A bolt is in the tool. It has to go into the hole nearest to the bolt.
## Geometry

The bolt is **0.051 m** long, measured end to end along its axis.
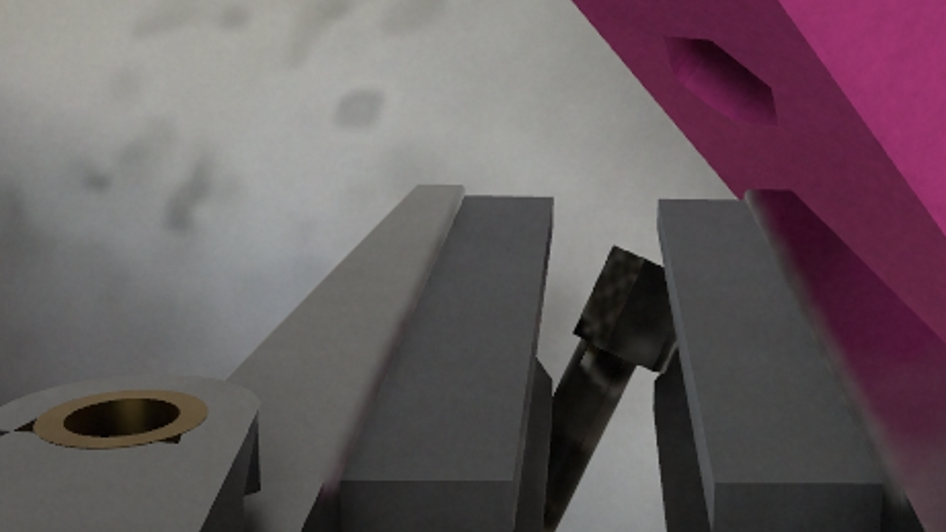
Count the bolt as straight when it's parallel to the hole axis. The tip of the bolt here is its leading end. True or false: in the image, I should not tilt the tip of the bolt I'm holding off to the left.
True
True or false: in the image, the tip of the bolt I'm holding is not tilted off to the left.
False
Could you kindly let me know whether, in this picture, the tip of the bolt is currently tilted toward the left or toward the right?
The tip is tilted toward the left.
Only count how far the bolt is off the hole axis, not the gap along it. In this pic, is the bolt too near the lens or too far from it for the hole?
Too far
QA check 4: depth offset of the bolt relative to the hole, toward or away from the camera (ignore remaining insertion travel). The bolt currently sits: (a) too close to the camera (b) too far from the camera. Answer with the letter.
b
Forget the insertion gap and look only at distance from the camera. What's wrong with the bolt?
Too far from the camera.
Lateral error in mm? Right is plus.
4.7 mm
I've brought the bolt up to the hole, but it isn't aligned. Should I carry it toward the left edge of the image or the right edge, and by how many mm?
The left edge, 4.7 mm
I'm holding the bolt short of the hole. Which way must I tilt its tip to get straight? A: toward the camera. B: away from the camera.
B
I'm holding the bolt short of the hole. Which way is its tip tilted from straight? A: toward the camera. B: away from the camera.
A
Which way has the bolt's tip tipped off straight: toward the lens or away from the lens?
Toward the lens, by 14°.
